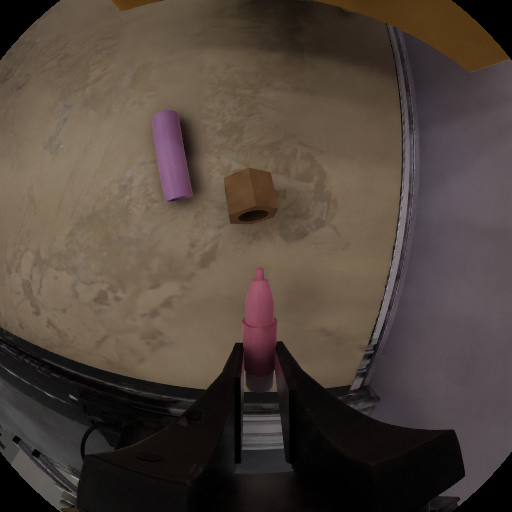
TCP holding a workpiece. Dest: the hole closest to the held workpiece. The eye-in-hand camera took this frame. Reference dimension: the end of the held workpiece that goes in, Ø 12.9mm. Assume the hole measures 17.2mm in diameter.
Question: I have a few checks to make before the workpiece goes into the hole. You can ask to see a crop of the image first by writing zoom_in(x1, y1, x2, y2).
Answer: zoom_in(150, 170, 330, 350)
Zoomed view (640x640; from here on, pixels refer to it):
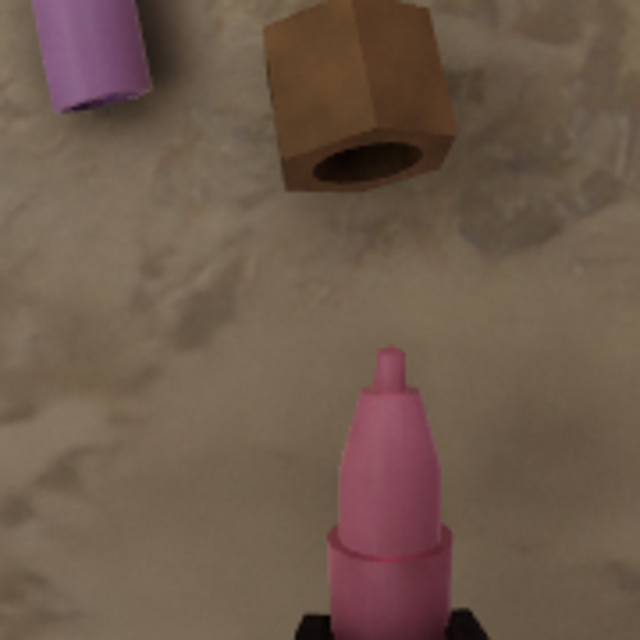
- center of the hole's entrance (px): [367, 164]
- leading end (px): [390, 345]
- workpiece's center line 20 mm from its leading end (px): [390, 471]
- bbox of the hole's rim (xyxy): [312, 142, 422, 183]
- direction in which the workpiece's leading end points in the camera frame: [0.00, -0.99, -0.12]
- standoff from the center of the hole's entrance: 27.8 mm
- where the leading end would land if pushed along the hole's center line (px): [358, 171]
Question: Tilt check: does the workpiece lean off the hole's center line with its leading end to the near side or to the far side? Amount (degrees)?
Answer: 15° to the near side
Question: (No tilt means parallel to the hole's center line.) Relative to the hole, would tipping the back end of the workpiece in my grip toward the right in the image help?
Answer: Yes
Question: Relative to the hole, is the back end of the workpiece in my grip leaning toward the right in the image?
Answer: No
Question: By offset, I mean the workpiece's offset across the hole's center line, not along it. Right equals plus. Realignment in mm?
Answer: 1.7 mm
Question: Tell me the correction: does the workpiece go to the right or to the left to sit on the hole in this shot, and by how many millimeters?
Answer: To the right, 1.7 millimeters
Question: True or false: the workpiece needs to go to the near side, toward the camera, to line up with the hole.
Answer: True
